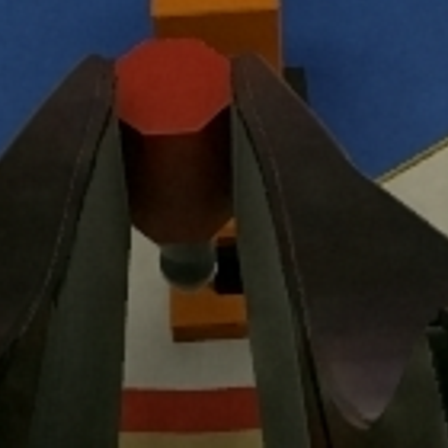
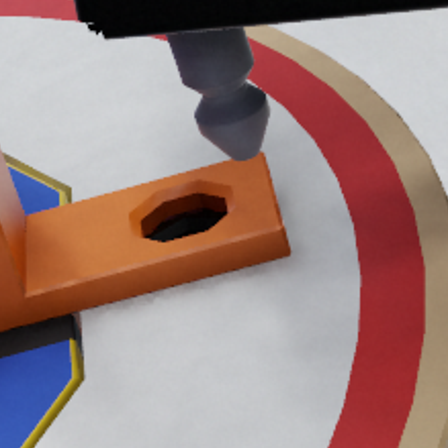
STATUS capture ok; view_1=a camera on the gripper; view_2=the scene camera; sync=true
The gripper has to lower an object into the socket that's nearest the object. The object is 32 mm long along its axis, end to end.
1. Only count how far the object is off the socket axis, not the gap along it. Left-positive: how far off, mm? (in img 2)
-6.5 mm
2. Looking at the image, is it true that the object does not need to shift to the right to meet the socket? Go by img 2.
Yes
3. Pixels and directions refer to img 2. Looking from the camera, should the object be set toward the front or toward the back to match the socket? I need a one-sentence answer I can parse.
It should be set toward the back.
